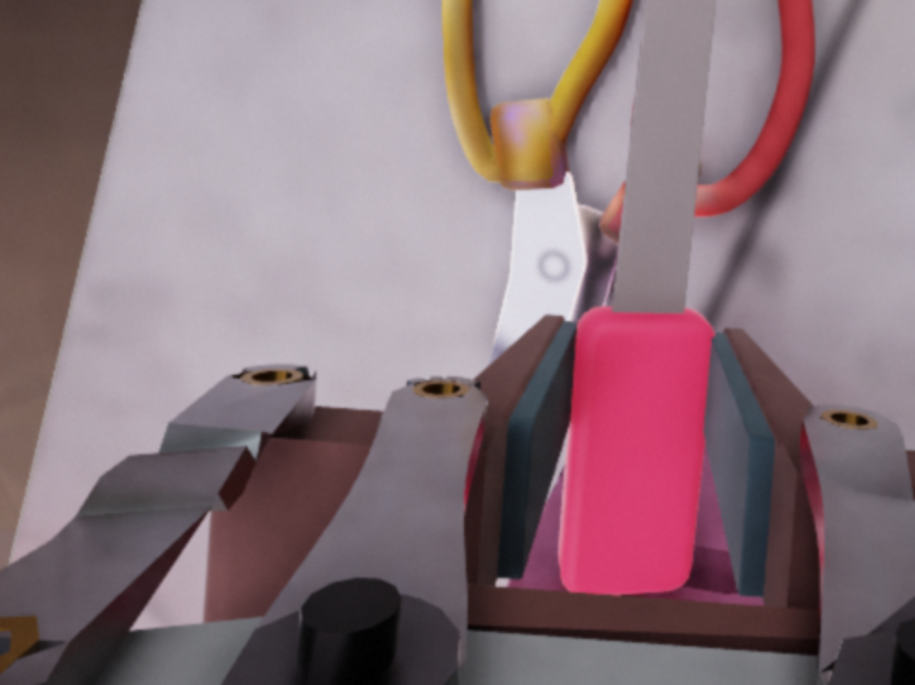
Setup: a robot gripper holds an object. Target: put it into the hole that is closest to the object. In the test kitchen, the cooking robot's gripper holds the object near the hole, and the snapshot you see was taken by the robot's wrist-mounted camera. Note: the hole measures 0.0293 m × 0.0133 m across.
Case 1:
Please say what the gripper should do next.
Tilt the object's tail end 2 degrees to the near side, pivoting on its leading end. Roll it 21 degrees clockwise, as seen from its tail end. Shift the object 10.7 mm right and 8.6 mm to the far side. Then slide it straight in.
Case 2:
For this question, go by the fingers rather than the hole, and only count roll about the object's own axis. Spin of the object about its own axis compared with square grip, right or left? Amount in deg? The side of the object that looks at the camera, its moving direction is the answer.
Right, 13 degrees
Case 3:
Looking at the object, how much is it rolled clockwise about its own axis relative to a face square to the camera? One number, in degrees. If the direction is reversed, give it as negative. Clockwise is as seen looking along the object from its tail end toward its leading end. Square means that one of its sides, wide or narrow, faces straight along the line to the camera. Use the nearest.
-14
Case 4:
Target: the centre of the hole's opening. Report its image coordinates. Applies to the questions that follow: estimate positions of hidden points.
(675, 562)
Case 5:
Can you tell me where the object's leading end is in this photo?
(622, 581)
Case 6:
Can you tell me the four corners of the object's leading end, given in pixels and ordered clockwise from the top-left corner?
(562, 568), (672, 561), (685, 594), (567, 603)
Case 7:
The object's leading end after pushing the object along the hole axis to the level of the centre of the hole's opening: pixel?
(622, 586)
